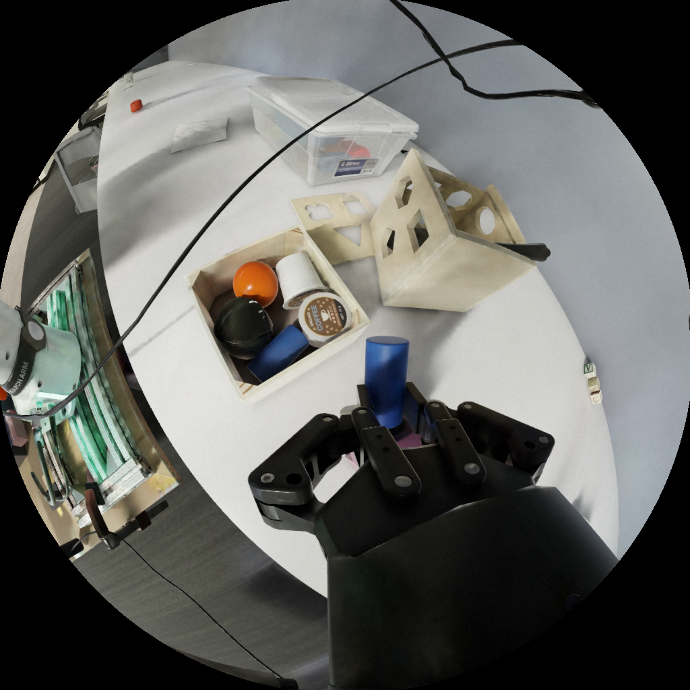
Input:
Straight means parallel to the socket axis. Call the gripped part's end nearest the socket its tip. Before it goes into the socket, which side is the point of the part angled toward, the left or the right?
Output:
It's angled toward the left.
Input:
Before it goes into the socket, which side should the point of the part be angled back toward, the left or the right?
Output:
It should be angled back toward the right.
